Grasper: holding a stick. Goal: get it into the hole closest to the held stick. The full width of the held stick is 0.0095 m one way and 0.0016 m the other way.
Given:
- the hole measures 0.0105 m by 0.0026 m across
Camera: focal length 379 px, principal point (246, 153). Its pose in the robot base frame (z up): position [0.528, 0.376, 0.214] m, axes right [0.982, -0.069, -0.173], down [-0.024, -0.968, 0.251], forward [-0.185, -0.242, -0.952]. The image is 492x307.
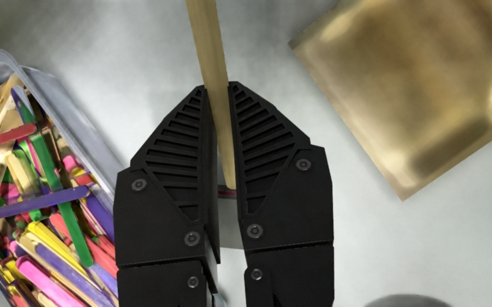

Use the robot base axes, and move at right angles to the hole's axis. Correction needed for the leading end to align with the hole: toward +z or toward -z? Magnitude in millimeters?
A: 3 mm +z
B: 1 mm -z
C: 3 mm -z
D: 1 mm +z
A
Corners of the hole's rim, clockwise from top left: (217, 190), (237, 192), (236, 195), (216, 194)
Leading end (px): (236, 188)
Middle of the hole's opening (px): (226, 193)
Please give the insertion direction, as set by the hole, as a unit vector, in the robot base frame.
[-0.08, -0.87, -0.49]
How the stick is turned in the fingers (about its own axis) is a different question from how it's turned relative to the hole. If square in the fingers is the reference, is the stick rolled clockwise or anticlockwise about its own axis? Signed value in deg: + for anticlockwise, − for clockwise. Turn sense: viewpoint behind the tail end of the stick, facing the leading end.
-1
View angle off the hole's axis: 40°
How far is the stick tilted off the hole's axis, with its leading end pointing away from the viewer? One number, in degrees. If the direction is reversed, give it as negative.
4
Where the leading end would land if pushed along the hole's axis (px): (236, 189)
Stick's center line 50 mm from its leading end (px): (223, 119)
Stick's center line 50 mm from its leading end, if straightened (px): (226, 113)
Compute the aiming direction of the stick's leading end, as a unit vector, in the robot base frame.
[-0.06, -0.83, -0.56]
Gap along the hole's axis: 1 mm
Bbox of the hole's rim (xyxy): [216, 190, 237, 195]
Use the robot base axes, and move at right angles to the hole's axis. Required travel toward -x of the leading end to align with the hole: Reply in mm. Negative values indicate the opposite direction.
5
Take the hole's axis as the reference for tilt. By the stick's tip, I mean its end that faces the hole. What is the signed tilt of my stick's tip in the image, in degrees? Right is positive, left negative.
2°
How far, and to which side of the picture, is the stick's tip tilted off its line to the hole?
2° to the right
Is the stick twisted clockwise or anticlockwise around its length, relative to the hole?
Anticlockwise
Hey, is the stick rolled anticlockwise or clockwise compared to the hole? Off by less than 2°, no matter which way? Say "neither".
Anticlockwise
